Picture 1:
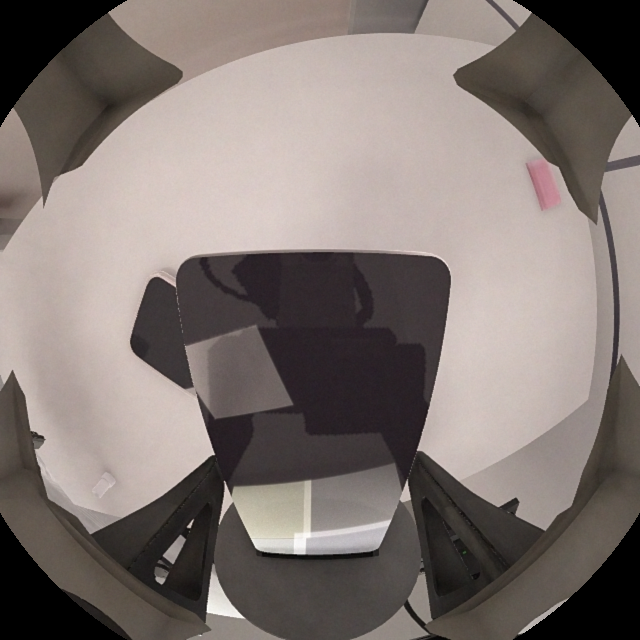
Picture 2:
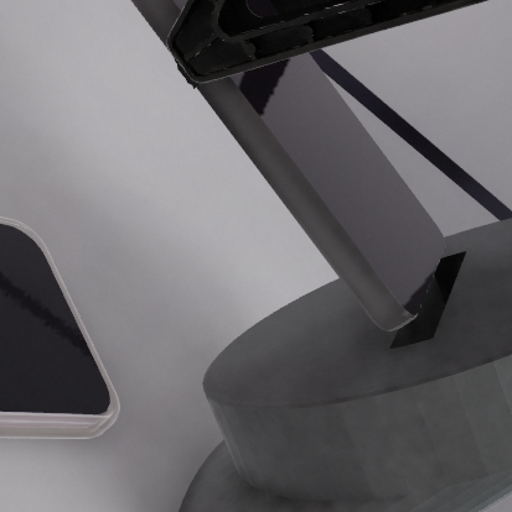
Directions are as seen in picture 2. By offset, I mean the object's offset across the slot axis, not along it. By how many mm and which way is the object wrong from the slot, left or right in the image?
1.9 mm left

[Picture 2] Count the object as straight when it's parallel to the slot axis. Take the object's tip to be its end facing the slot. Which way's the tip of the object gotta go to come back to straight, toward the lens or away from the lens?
Away

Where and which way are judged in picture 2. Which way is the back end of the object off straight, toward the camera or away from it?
Away from the camera, by 3°.

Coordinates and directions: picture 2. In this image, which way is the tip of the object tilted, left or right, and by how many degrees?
Right, 16 degrees
